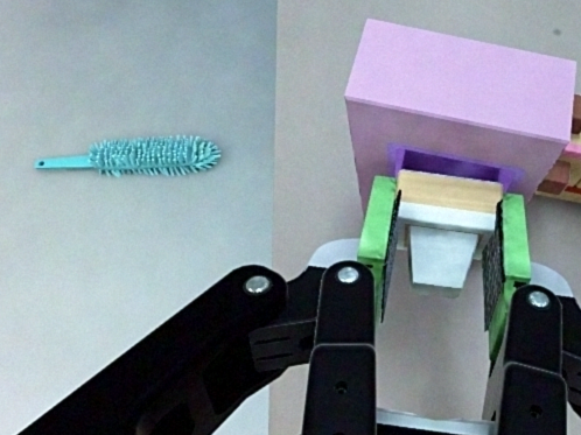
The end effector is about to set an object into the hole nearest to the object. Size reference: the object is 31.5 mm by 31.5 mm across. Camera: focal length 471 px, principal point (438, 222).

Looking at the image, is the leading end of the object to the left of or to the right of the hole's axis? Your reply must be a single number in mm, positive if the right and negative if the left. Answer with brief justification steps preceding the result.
Leading end at (446, 195), hole at (449, 185)
Gap along the axis ≈ 5.3 mm
Pushed straight in, it lands at (449, 181)
Its miss has a component of 1.1 px to the left
Scale that way ≈ 2.99 px/mm
Offset = 1.1 / 2.99 = 0.4 mm
Final answer: -0.4
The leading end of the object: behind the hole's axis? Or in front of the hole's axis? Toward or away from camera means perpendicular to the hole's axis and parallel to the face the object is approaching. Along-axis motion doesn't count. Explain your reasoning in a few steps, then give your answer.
Leading end at (446, 195), hole at (449, 185)
Gap along the axis ≈ 5.3 mm
Pushed straight in, it lands at (449, 181)
Its miss has a component of 4.4 px toward the viewer
Scale that way ≈ 1.32 px/mm
Offset = 4.4 / 1.32 = 3.3 mm
Final answer: in front
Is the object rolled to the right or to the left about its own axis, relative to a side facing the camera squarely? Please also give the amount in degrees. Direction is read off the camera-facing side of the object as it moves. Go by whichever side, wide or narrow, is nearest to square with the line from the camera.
right, 3°
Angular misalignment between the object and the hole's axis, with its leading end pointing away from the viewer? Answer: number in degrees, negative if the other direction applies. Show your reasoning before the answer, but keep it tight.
Leading end at (446, 195)
30 mm back along its center line: (436, 285)
If it were straight, that would be at (430, 284)
The difference has a component of 0.3 px away from the viewer
At about 0.78 px/mm, that's 0.3 / 0.78 = 0.4 mm
Its tail end leans asin(0.4 / 30) = 1° that way, so its leading end points toward the viewer
Final answer: -1
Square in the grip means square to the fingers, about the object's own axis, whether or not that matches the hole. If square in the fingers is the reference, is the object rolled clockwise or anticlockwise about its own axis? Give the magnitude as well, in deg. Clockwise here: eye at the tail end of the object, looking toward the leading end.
0°
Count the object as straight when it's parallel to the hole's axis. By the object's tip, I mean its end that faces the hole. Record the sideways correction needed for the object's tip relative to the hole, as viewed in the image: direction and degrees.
Right, 4°
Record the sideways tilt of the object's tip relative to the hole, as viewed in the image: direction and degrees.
Left, 4°
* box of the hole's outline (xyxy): [394, 147, 516, 216]
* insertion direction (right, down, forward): [0.17, -0.92, 0.36]
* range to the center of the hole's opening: 15.9 cm
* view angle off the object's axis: 66°
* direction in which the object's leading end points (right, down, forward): [0.11, -0.93, 0.35]
